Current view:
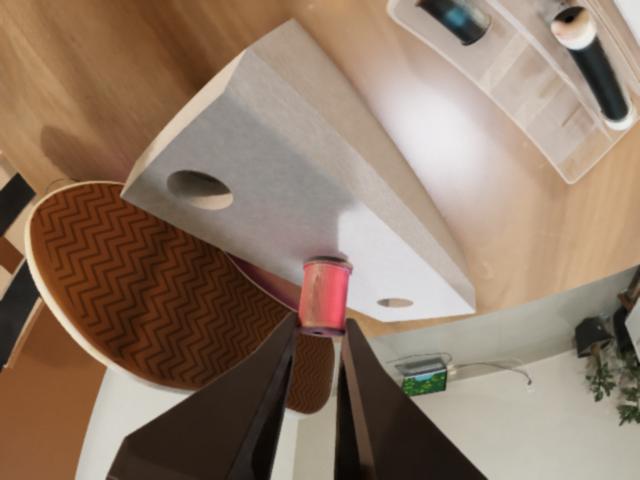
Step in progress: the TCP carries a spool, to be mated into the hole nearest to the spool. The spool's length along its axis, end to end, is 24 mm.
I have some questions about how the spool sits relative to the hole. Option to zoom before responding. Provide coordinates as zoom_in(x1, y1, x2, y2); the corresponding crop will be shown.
zoom_in(210, 200, 390, 380)
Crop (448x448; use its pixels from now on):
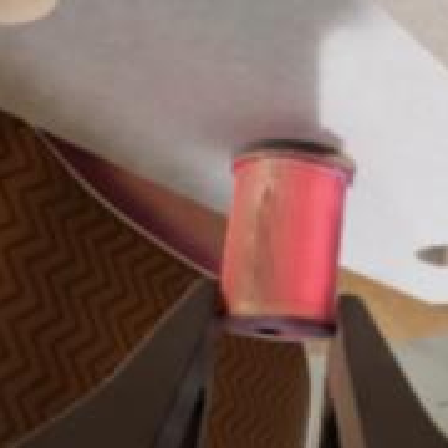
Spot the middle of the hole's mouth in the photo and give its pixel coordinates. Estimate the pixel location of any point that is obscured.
(293,164)
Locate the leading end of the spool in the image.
(293,170)
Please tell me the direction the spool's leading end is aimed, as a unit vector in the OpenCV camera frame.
[0.12, -0.90, 0.42]
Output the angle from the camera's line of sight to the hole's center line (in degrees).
69 degrees
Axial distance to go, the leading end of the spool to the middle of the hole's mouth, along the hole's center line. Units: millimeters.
4 mm
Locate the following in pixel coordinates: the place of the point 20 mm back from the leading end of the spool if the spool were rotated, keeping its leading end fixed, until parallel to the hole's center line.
(278,304)
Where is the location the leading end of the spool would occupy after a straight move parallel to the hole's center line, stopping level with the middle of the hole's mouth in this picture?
(295,146)
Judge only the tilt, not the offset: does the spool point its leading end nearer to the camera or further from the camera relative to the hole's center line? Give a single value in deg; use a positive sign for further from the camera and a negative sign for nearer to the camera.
-1
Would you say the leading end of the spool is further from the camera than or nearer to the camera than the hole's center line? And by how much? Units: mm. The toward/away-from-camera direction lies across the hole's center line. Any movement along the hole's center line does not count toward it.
Nearer, 8 mm
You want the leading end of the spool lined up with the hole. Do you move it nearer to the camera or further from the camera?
Further
